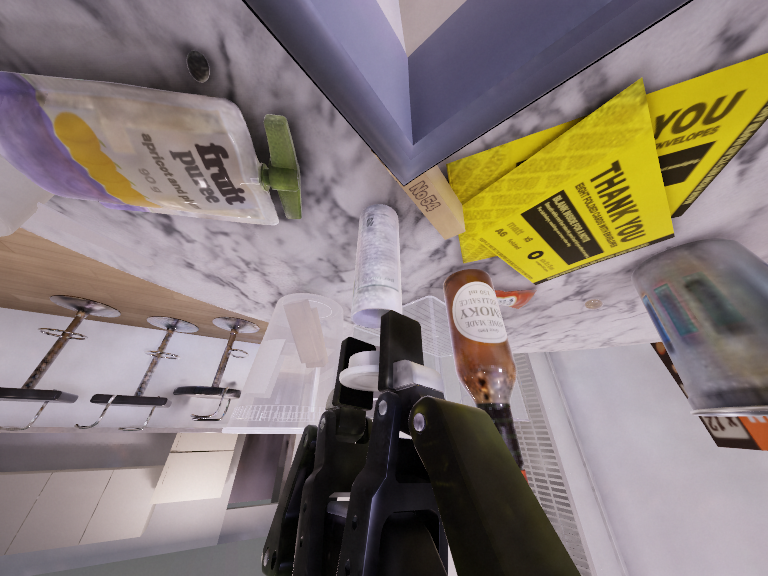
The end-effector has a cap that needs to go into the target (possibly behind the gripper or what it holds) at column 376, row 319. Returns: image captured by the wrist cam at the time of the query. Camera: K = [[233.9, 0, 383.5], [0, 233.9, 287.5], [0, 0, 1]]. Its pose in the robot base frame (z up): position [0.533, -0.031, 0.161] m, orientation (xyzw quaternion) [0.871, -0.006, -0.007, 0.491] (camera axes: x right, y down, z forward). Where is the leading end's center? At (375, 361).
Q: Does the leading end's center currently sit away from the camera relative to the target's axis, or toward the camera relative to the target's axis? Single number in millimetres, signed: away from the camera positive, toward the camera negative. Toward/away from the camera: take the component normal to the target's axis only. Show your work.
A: Leading end at (375, 361), target at (376, 319)
Gap along the axis ≈ 23.9 mm
Pushed straight in, it lands at (376, 318)
Its miss has a component of 0.4 px toward the camera
Scale that way ≈ 0.7 px/mm
Offset = 0.4 / 0.7 = 0.6 mm
Final answer: -0.6
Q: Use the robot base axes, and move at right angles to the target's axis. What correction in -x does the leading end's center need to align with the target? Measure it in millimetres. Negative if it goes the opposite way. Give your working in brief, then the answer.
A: Move right ≈ 0.0 mm, along [1.00, -0.05, 0.00]
Move away from the camera ≈ 0.6 mm, along [-0.05, -1.00, 0.00]
x: 0.0 × 1.0 + 0.6 × -0.05 = 0.0 mm
Final answer: 0.0
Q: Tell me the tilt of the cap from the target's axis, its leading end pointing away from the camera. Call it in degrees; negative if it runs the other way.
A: 6
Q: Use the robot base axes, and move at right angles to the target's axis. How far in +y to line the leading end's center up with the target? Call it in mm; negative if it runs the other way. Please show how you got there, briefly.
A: Move right ≈ 0.0 mm, along [1.00, -0.05, 0.00]
Move away from the camera ≈ 0.6 mm, along [-0.05, -1.00, 0.00]
y: 0.0 × -0.05 + 0.6 × -1.0 = -0.6 mm
Final answer: -0.6
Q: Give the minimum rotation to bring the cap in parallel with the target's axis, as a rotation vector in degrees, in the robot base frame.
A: [6, 0, 0]
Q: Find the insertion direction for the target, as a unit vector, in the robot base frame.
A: [0.00, 0.00, -1.00]
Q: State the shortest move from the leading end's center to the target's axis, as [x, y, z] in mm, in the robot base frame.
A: [-0.1, -0.6, 0.0]
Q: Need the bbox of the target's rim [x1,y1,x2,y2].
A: [352, 308, 401, 328]
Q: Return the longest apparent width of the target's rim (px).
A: 49
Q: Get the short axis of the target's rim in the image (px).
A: 20
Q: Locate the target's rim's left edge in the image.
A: (352, 318)
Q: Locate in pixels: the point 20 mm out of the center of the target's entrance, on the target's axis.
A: (375, 353)
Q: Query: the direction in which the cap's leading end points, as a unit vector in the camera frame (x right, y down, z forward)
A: [0.01, -0.80, 0.61]
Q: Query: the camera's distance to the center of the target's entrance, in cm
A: 13.6 cm
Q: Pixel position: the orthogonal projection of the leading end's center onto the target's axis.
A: (375, 361)
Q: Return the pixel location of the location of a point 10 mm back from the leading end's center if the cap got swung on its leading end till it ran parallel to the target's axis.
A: (375, 381)
